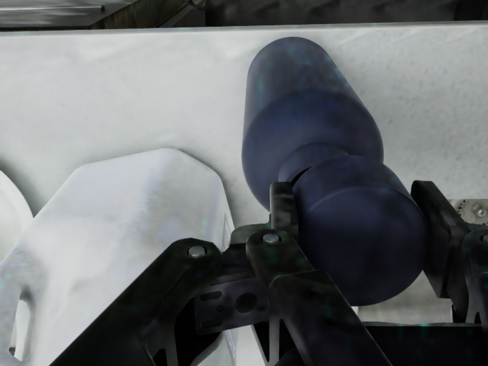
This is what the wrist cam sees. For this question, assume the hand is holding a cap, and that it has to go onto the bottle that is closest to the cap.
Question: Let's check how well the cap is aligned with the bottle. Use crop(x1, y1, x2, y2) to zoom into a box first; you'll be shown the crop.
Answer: crop(240, 20, 470, 250)
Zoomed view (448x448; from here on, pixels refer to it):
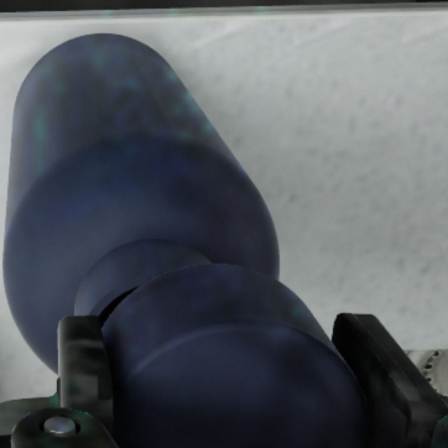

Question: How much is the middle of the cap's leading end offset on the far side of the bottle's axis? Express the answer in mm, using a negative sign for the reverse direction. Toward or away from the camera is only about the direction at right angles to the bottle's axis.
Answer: -11.4

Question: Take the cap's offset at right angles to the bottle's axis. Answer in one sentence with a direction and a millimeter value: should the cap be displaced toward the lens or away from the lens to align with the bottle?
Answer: It should be displaced 11.4 mm away from the lens.

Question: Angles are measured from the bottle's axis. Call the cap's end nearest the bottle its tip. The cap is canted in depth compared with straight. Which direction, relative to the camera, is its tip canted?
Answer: Away from the camera
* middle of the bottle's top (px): [161, 350]
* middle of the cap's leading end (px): [205, 372]
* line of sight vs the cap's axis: 27 deg
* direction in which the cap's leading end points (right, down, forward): [0.03, -0.38, 0.92]
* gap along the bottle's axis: 35.0 mm
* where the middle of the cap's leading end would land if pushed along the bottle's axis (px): [179, 295]
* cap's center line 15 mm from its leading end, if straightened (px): [220, 414]
